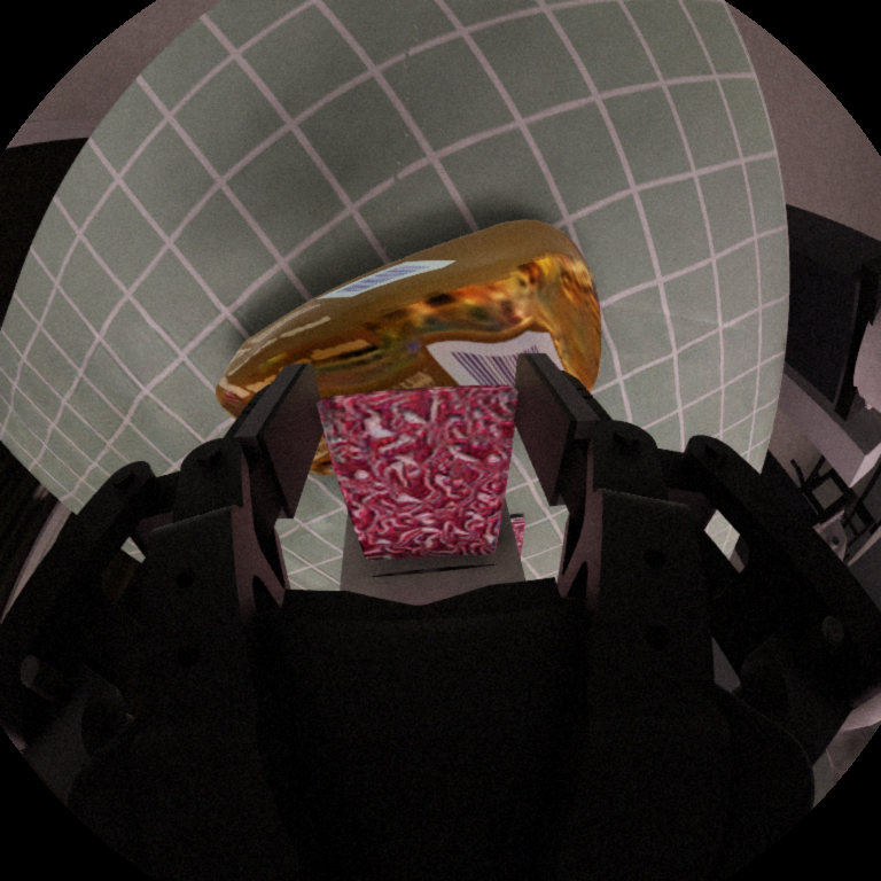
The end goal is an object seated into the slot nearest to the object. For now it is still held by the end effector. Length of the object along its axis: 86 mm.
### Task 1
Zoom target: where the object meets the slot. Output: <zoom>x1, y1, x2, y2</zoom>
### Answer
<zoom>330, 400, 590, 660</zoom>
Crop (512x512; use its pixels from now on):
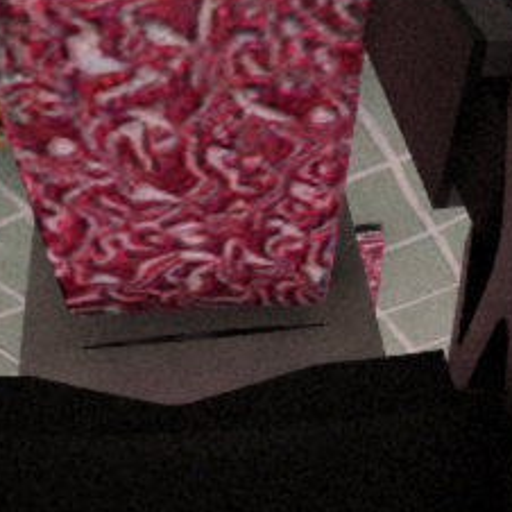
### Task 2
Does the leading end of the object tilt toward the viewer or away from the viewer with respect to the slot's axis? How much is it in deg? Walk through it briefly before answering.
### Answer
If it were straight, the object would be seen about 31° from end-on
It's seen about 30° from end-on
Its back end leans 31 - 30 = 1° toward the viewer, so its leading end points away from the viewer
=> Away, 1 degree
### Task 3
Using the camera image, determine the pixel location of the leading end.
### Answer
(198, 311)
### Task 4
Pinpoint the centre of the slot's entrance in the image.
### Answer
(202, 335)
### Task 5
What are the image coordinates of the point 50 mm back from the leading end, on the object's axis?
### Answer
(184, 161)
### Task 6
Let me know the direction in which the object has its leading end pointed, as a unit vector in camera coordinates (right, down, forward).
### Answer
[0.03, 0.75, 0.66]
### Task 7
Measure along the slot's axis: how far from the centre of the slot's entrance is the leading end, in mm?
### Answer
11.3 mm
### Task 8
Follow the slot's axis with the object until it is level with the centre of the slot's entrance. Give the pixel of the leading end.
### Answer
(203, 335)
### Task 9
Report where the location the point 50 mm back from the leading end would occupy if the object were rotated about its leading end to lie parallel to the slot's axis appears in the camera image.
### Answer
(169, 159)
